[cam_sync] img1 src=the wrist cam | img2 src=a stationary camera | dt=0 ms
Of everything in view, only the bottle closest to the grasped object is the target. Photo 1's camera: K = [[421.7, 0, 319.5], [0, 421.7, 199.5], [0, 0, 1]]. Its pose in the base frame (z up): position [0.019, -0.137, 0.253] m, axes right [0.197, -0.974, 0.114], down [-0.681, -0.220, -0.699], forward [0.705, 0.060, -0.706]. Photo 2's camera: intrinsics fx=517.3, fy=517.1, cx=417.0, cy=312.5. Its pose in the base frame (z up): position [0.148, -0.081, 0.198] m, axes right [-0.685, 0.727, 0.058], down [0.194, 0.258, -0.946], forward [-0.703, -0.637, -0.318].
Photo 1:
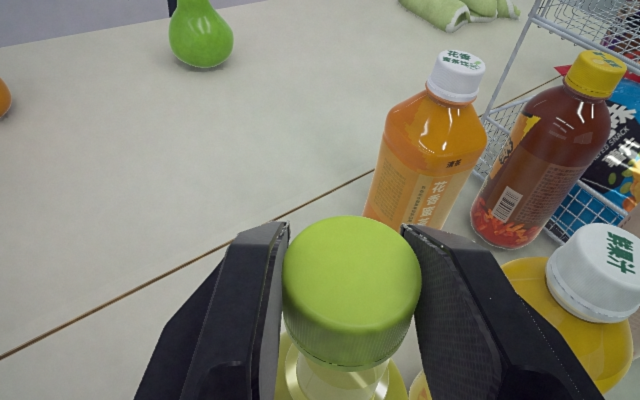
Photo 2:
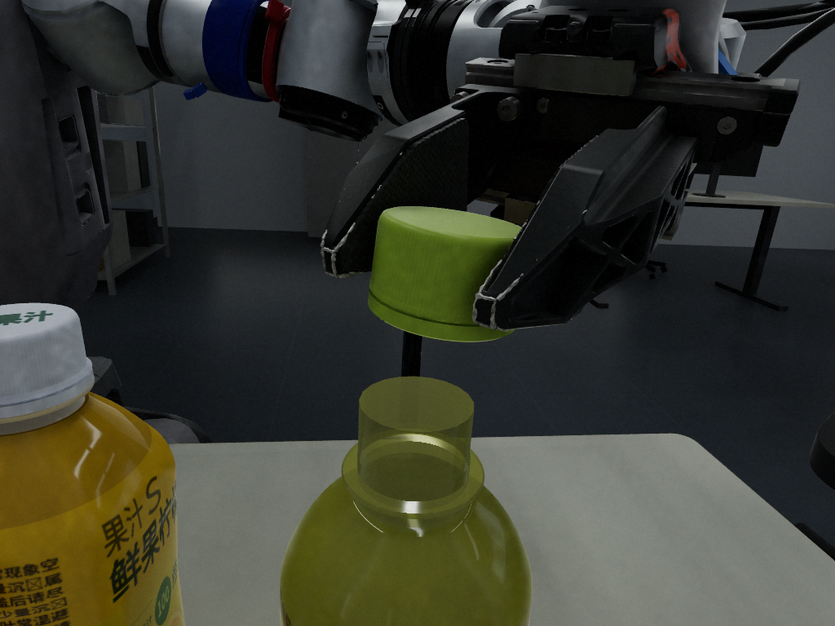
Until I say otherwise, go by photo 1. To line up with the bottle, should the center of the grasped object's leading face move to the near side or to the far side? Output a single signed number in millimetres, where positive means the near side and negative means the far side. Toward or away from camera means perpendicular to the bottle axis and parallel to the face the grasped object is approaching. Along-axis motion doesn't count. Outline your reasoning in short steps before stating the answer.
Photo 1: bottom at [345, 309], bottle at [346, 344]
Photo 2: bottom at [441, 312], bottle at [416, 401]
Let g be the gap along the axis, d the offset away from photo 1's camera, and s the offset to the right in photo 1
s ≈ -2.9 mm
In photo 1 it looks 7.0 mm out along the axis: 0.46 g + 0.89 d + 0.02 s = 7.0
In photo 2 it looks 17.5 mm out along the axis: 0.88 g - 0.31 d + 0.36 s = 17.5
Solving: g = 20.2 mm, d = -2.5 mm
=> -2.5
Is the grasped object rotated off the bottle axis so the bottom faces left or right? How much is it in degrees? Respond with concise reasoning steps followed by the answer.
Bottom at [345, 309]
10 mm back along its center line: [348, 286]
If it were straight, that would be at [352, 286]
The difference has a component of 3.4 px left
At about 4.63 px/mm, that's 3.4 / 4.63 = 0.7 mm
Its upper end leans asin(0.7 / 10) = 4° that way, so its bottom points right
=> 4° right
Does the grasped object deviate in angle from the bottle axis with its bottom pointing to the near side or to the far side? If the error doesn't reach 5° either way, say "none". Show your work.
Bottom at [345, 309]
10 mm back along its center line: [348, 286]
If it were straight, that would be at [352, 286]
The difference has a component of 1.7 px to the near side
At about 3.83 px/mm, that's 1.7 / 3.83 = 0.4 mm
Its upper end leans asin(0.4 / 10) = 2° that way, so its bottom points to the far side
=> none
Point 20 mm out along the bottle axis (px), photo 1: [359, 305]
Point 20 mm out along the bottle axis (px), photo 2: [422, 311]
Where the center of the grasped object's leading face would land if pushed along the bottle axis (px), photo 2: [434, 403]
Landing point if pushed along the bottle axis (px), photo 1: [333, 348]
